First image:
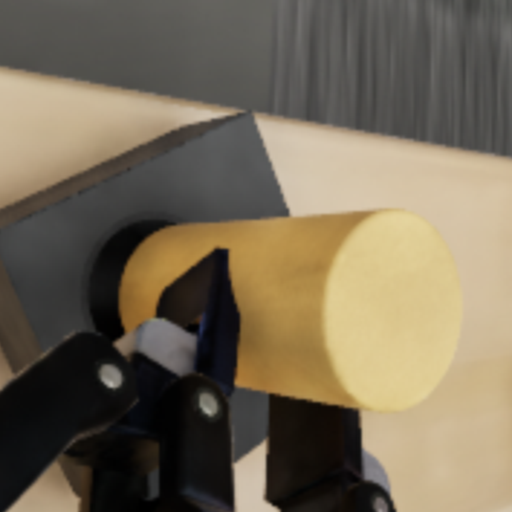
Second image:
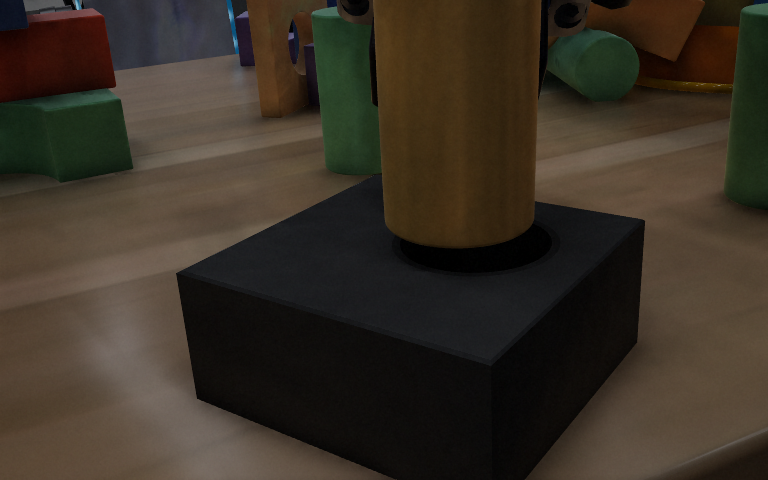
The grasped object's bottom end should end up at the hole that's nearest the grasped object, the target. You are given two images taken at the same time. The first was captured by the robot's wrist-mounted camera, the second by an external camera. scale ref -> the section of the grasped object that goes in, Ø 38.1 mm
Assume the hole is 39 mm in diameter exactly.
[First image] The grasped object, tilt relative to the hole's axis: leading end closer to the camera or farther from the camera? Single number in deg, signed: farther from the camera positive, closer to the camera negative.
0

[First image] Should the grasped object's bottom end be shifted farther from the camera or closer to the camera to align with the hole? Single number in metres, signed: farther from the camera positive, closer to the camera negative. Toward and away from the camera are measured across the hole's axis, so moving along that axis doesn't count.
-0.0043

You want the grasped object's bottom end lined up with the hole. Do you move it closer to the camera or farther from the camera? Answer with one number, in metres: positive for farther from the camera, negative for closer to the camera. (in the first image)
-0.0043
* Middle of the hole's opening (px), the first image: (155, 292)
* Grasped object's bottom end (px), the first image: (182, 297)
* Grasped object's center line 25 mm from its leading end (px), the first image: (241, 303)
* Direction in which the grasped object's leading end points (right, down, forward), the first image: [-0.57, 0.16, 0.80]
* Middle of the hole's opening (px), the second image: (475, 241)
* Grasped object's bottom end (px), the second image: (459, 219)
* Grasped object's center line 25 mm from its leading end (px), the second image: (457, 124)
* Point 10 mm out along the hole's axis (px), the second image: (474, 205)
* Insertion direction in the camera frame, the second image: [0.06, 0.92, 0.38]
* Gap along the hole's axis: 0.0066 m
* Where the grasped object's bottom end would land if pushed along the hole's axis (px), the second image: (459, 243)
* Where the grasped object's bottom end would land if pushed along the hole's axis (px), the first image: (169, 296)
